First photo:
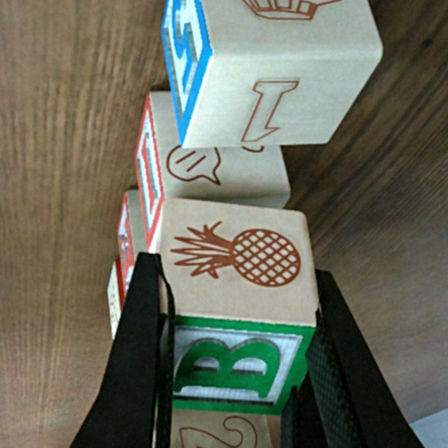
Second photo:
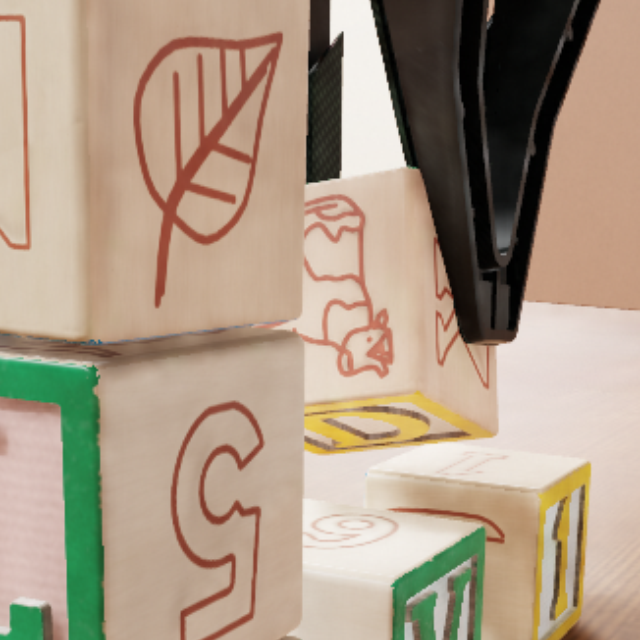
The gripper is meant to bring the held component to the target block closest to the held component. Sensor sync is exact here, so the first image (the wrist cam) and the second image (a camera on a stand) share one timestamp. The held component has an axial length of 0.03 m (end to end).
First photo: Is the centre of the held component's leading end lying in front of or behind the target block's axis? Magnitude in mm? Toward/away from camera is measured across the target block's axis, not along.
in front, 12 mm
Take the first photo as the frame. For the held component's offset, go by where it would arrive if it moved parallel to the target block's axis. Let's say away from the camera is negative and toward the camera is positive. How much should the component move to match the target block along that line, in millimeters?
-12 mm
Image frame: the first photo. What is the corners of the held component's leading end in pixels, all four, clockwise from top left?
(163, 194), (307, 210), (276, 302), (148, 291)
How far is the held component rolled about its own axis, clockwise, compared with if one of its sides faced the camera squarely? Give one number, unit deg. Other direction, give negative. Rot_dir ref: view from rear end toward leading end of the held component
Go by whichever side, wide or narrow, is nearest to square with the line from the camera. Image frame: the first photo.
11
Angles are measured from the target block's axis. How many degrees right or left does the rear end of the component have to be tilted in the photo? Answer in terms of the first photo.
6° right.
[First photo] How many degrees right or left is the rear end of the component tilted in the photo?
6° left.
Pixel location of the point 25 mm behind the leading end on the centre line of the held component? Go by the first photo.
(227, 348)
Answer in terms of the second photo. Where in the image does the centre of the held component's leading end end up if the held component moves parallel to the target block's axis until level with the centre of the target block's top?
(362, 510)
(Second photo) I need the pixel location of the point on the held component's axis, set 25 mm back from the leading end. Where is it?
(362, 254)
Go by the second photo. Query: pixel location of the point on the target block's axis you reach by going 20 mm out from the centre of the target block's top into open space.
(343, 379)
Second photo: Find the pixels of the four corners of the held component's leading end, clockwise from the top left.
(208, 417), (421, 392), (503, 437), (318, 457)
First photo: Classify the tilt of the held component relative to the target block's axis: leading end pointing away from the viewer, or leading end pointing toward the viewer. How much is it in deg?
away, 23 degrees
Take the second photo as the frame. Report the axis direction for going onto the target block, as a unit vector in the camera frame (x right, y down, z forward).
[-0.05, 0.97, 0.22]
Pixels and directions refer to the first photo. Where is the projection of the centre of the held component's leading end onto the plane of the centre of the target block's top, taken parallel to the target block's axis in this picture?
(215, 205)
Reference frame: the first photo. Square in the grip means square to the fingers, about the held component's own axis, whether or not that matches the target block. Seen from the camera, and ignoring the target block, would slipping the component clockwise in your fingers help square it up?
Yes
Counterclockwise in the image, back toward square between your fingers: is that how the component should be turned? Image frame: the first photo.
No
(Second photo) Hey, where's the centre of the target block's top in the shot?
(340, 532)
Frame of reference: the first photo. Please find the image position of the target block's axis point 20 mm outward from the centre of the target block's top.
(230, 306)
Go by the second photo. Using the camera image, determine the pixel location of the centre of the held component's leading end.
(364, 428)
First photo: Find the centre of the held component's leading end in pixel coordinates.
(224, 253)
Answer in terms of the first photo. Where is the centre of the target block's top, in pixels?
(216, 227)
